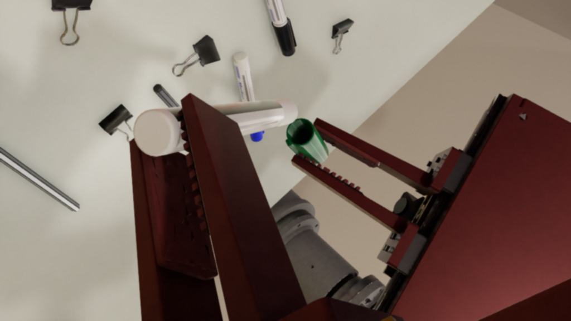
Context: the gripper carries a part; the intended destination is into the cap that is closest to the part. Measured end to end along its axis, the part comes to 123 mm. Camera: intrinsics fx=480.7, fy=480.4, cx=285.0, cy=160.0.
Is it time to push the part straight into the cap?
No. Tilt the part's rear end 2° right and 23° up in the image, pivoting on its leading end. Move the part 3.2 mm right and 6.3 mm down in the image. Then push it straight in.
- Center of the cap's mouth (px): (300, 131)
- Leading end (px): (286, 111)
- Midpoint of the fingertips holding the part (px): (185, 134)
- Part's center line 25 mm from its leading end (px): (269, 114)
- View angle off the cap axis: 24°
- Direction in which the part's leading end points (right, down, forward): [0.31, -0.15, 0.94]
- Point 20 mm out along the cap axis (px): (289, 119)
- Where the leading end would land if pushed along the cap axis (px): (294, 121)
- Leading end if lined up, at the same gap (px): (292, 122)
